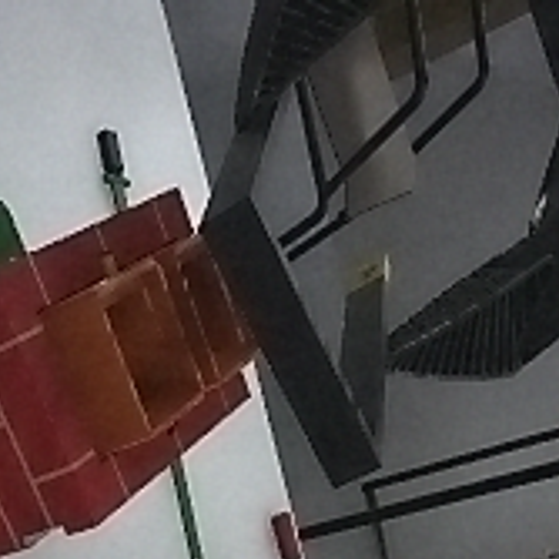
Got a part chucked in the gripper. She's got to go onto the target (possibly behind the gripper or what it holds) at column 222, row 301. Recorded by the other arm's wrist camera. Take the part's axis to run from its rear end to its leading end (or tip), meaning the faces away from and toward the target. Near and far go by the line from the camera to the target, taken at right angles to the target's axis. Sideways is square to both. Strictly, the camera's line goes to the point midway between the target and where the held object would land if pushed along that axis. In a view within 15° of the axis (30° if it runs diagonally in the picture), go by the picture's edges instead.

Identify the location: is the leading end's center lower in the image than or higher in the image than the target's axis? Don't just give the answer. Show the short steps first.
Leading end at (292, 261), target at (222, 301)
Gap along the axis ≈ 25.7 mm
Pushed straight on, it lands at (219, 293)
Its miss has a component of 8.7 px up in the image
Scale that way ≈ 3.42 px/mm
Offset = 8.7 / 3.42 = 2.5 mm
Answer: Higher

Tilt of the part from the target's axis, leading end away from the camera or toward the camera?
Toward

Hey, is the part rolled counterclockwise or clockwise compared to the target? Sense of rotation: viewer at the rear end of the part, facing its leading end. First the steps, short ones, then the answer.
Across its leading end, its midline runs from (232, 137) to (345, 371)
Matched to the target, that would run from (236, 132) to (343, 380)
So it's rolled about 13° counterclockwise
Answer: Counterclockwise

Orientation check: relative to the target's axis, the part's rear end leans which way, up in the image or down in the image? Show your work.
Leading end at (292, 261)
10 mm back along its center line: (322, 243)
If it were straight, that would be at (322, 247)
The difference has a component of 4.3 px up in the image
At about 3.68 px/mm, that's 4.3 / 3.68 = 1.2 mm
Its rear end leans asin(1.2 / 10) = 7° that way, so its leading end points down in the image
Answer: Up

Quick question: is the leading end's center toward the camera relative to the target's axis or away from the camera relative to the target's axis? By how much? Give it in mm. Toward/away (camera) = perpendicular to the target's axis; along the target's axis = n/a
Can't tell exactly from this view: somewhere between 8.0 mm toward and 2.0 mm away. A closer look or another angle would help.

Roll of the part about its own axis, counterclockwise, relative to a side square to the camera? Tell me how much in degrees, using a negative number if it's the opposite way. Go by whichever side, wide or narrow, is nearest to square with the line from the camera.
15
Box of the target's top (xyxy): [169, 217, 269, 388]
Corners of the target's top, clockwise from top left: (169, 246), (224, 217), (269, 349), (220, 388)
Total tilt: 13°
